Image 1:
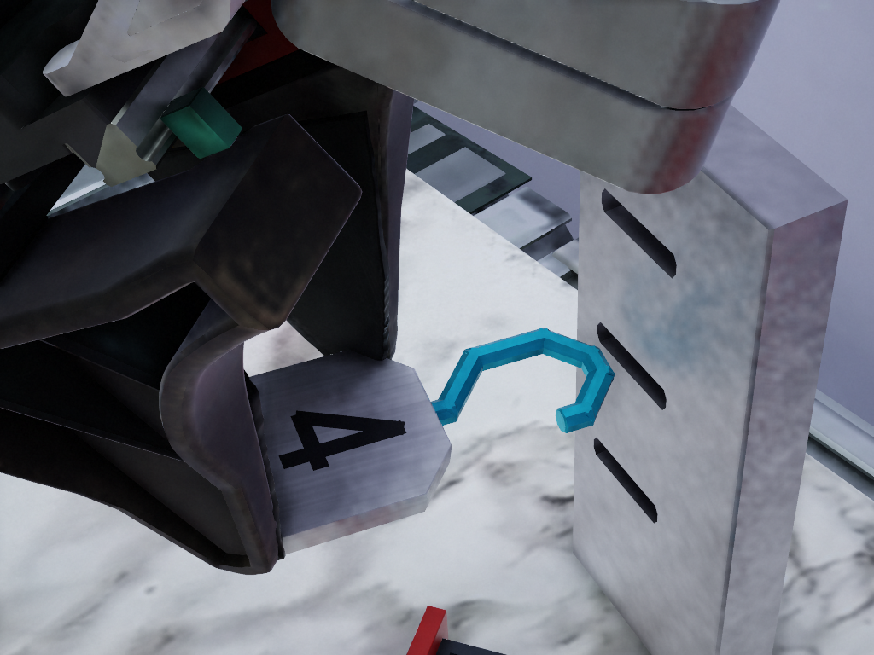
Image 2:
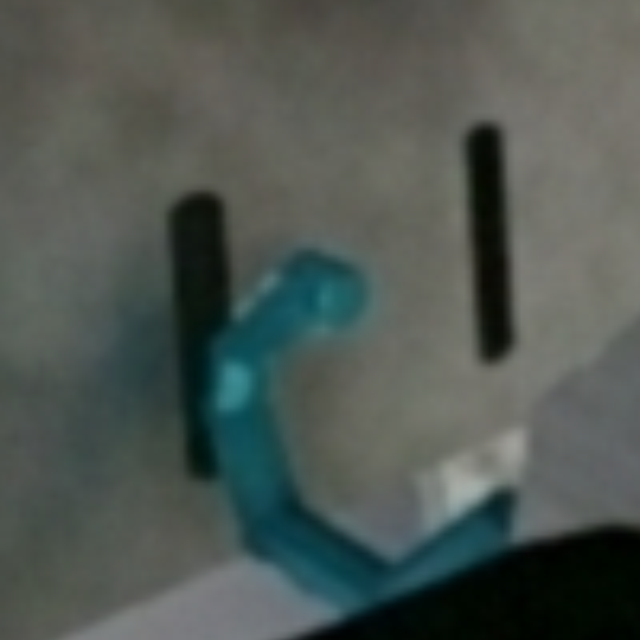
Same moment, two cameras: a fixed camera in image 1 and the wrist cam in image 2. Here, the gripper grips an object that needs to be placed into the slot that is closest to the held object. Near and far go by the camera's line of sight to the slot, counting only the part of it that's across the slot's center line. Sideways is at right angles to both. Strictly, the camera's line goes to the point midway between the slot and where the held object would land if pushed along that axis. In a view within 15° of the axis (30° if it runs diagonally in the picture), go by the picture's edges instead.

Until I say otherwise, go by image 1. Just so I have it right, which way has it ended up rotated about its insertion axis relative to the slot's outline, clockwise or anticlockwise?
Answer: Clockwise

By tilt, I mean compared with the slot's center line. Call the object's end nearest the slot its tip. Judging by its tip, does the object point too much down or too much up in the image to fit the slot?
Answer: down

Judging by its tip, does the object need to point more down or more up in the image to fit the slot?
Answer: up

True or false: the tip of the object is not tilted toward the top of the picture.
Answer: True

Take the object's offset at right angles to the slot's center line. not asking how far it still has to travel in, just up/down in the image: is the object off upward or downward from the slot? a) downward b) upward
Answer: b

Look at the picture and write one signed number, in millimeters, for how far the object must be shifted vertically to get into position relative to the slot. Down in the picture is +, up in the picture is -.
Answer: +1.9 mm
